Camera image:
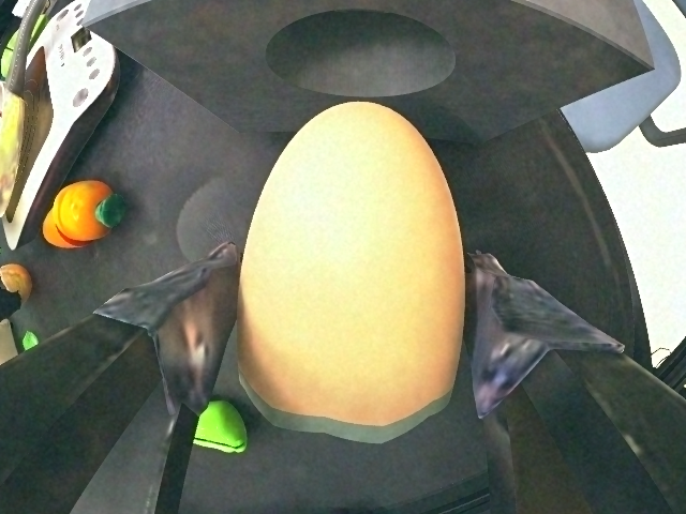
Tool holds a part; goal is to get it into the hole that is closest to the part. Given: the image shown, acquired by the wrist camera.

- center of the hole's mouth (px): (360, 63)
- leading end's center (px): (362, 105)
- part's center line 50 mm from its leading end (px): (347, 365)
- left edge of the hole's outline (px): (268, 66)
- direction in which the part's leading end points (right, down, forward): [0.05, -0.98, -0.18]
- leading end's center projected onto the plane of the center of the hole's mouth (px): (364, 39)

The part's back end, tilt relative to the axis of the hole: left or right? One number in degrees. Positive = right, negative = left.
-1.1

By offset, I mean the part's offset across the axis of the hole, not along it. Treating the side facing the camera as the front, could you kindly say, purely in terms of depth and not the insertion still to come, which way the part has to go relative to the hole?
Toward the back

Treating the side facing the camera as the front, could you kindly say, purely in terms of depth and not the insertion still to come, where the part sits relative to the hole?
In front of it

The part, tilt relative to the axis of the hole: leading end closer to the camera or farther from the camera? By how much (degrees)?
closer, 2.1°

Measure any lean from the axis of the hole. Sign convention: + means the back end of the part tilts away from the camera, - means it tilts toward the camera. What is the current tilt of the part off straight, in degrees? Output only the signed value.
+2.1
